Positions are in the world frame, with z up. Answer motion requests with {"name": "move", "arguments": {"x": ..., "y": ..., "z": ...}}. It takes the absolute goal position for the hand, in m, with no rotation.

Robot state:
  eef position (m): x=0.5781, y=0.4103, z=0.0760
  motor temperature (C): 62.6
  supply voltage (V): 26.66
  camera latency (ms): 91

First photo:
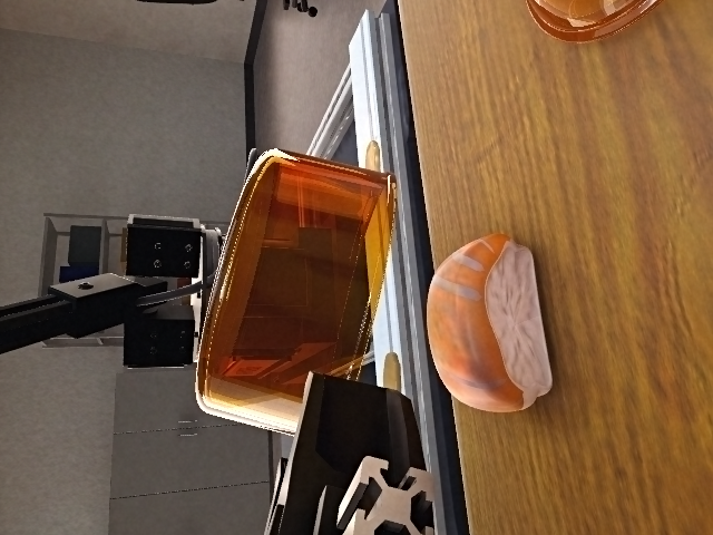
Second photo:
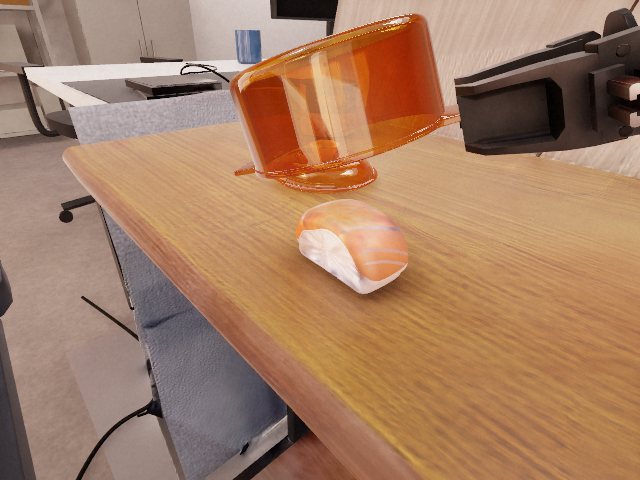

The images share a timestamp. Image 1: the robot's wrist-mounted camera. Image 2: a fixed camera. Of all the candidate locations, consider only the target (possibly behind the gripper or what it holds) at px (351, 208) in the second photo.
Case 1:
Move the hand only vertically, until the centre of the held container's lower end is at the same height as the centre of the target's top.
{"name": "move", "arguments": {"x": 0.5781, "y": 0.4103, "z": 0.0470}}

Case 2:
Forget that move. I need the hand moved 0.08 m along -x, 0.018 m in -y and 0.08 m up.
{"name": "move", "arguments": {"x": 0.4981, "y": 0.3923, "z": 0.1560}}
